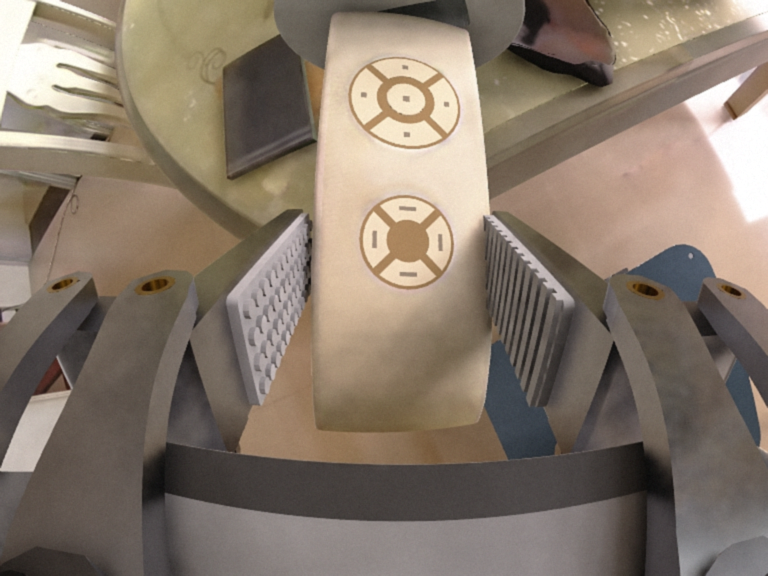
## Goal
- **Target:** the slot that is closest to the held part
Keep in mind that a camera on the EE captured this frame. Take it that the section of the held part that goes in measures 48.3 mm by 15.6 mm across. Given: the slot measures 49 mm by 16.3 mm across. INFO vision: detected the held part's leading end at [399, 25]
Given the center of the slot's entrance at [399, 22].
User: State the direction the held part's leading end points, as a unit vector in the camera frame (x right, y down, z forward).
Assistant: [0.01, -1.00, 0.06]

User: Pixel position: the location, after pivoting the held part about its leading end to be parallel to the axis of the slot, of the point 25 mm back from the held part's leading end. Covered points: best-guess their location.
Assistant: [401, 80]

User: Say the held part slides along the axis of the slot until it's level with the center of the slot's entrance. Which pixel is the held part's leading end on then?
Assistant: [399, 21]

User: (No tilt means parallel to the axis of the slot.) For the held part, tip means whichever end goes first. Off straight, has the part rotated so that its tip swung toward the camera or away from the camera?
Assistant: Away from the camera

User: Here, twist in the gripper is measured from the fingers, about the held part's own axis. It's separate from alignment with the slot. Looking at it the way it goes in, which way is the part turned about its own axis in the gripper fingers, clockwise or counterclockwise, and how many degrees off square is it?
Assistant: 10° clockwise

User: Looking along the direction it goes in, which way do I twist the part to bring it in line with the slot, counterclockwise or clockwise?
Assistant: Twist it 28° counterclockwise.

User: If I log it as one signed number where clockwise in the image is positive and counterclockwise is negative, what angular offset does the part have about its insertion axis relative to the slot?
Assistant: 28°

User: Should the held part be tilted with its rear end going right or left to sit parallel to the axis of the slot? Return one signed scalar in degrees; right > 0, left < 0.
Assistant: 1

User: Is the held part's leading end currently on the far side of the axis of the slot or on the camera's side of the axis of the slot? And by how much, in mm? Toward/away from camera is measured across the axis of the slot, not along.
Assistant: 0.3 mm to the camera's side
